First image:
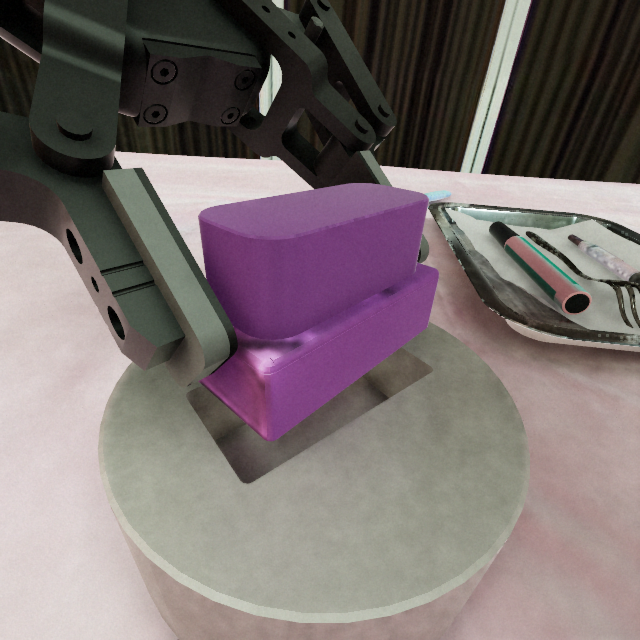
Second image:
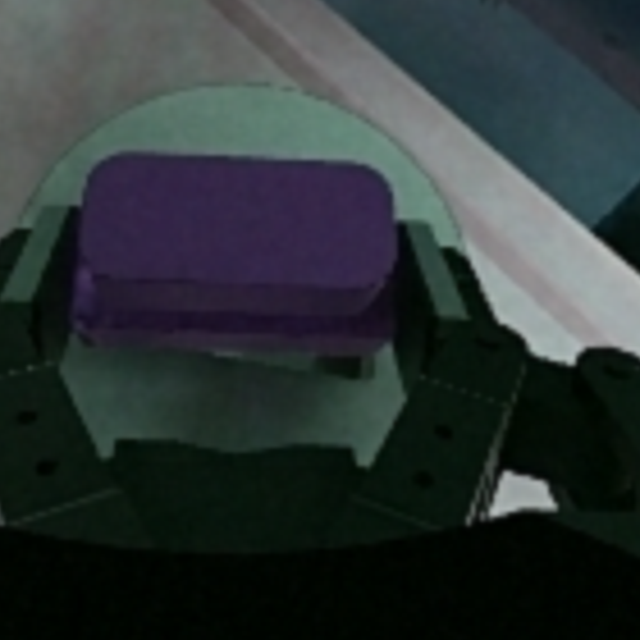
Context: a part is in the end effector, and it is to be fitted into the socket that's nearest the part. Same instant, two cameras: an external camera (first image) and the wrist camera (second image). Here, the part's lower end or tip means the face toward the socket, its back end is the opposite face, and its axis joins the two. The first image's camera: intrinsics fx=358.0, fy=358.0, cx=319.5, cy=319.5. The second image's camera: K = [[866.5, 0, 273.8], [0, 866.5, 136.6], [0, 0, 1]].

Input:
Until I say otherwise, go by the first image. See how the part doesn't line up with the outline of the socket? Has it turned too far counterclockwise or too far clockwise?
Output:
counterclockwise

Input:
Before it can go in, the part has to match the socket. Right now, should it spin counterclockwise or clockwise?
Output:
clockwise

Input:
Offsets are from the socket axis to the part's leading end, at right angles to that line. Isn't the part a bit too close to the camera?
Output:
No

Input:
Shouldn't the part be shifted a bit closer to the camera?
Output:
Yes
